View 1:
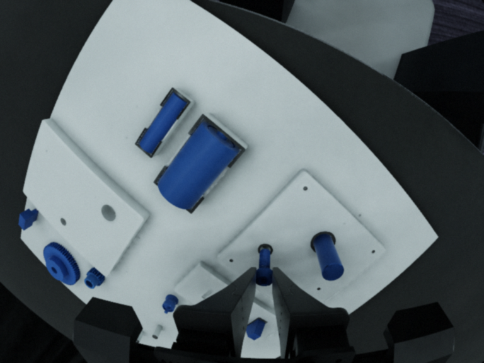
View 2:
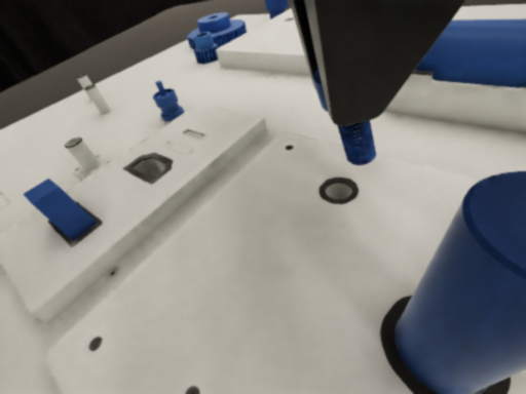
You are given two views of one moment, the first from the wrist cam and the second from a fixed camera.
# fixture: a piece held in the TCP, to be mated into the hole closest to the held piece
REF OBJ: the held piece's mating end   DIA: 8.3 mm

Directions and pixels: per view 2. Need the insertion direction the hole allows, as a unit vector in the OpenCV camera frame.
[0.18, 0.69, 0.70]
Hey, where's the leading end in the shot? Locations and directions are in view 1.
[264, 252]
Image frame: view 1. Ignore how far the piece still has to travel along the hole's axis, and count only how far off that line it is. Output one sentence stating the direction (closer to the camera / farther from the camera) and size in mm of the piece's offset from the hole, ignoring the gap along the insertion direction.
The piece is 6.6 mm closer to the camera.
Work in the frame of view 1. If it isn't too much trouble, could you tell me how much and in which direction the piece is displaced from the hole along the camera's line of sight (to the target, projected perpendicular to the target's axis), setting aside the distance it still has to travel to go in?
6.6 mm toward the camera
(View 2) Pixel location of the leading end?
[361, 156]
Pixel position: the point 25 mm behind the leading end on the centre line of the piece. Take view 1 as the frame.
[264, 277]
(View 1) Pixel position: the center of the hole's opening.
[265, 250]
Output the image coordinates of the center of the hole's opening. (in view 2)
[338, 190]
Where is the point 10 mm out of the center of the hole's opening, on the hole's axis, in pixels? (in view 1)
[264, 256]
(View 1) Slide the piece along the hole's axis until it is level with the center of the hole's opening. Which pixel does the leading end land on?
[265, 243]
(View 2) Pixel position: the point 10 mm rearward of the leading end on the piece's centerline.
[355, 130]
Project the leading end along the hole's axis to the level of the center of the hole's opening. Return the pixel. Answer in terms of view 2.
[358, 186]
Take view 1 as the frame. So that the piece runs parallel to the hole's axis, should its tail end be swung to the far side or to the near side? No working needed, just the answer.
Near side
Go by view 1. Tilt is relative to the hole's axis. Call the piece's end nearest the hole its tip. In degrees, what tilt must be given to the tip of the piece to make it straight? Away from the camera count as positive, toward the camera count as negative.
+15°
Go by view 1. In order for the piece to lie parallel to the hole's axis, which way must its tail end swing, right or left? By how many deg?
Left, 1°
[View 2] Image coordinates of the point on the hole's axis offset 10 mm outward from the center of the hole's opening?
[339, 167]
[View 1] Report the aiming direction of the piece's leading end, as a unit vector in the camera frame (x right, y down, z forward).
[0.08, -0.53, 0.84]
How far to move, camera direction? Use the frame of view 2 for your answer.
2.2 mm toward the camera.
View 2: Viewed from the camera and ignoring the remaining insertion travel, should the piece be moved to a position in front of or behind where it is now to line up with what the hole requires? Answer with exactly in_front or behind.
in_front
